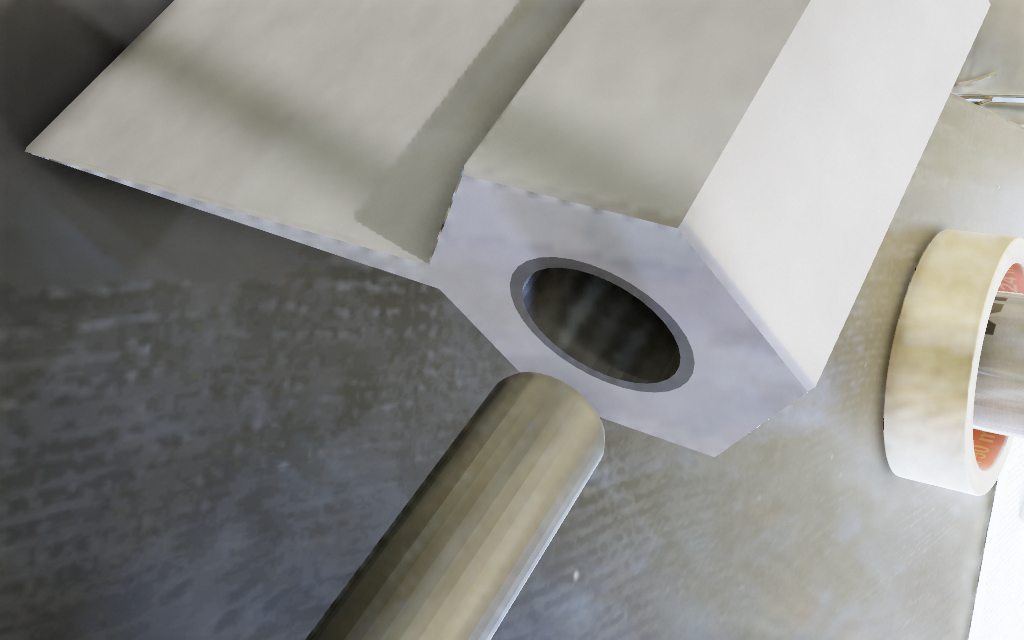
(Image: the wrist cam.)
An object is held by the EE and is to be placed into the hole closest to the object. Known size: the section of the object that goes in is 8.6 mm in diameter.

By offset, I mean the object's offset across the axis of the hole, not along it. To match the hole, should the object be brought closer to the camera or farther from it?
Farther

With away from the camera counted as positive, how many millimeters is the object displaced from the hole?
-4 mm

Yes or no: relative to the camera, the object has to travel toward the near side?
No

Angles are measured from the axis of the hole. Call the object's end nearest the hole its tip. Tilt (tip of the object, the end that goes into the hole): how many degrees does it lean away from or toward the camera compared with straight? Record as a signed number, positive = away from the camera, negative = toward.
13°
